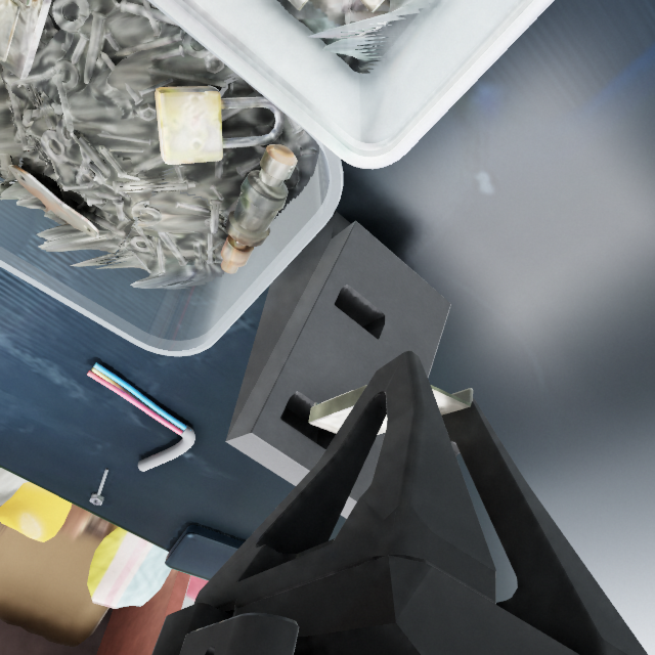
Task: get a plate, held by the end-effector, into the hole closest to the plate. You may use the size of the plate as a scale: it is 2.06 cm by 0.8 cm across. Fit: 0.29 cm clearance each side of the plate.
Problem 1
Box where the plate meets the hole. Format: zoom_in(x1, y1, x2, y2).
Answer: zoom_in(140, 250, 470, 580)
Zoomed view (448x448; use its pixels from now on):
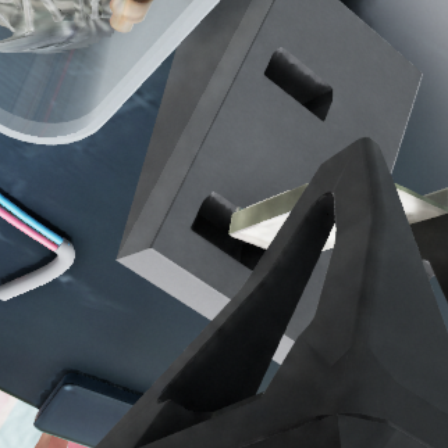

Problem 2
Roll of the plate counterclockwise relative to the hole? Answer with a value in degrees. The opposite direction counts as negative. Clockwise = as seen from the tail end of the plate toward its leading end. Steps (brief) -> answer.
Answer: Across its leading end, its midline runs from (261, 247) to (265, 219)
Matched to the hole, that would run from (258, 246) to (268, 220)
So it's rolled about 13° counterclockwise
Final answer: +13

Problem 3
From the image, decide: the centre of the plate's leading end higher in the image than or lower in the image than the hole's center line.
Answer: Lower

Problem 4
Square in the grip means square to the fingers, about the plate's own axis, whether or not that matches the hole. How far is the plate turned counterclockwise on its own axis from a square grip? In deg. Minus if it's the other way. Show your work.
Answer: Across its leading end, its midline runs from (261, 247) to (265, 219)
Square in the fingers, that would run from (258, 246) to (268, 220)
So it's rolled about 12° counterclockwise
Final answer: +12

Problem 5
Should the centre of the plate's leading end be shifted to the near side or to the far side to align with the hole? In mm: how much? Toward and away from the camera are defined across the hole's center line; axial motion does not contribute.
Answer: 6.1 mm to the far side

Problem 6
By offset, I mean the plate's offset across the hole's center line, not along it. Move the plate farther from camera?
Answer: Yes

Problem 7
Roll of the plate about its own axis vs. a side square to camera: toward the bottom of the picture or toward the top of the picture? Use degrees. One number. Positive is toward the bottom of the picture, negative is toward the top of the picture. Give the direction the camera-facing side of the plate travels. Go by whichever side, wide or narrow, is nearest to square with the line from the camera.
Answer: -34

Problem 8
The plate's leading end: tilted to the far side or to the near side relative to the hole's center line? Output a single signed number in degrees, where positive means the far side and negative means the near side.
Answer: 0
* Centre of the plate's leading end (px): (263, 233)
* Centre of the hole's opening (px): (236, 232)
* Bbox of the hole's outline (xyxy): [190, 193, 274, 276]
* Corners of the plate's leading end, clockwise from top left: (232, 205), (297, 231), (293, 259), (227, 235)
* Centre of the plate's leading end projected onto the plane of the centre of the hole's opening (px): (221, 246)
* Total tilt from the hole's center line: 1 degree
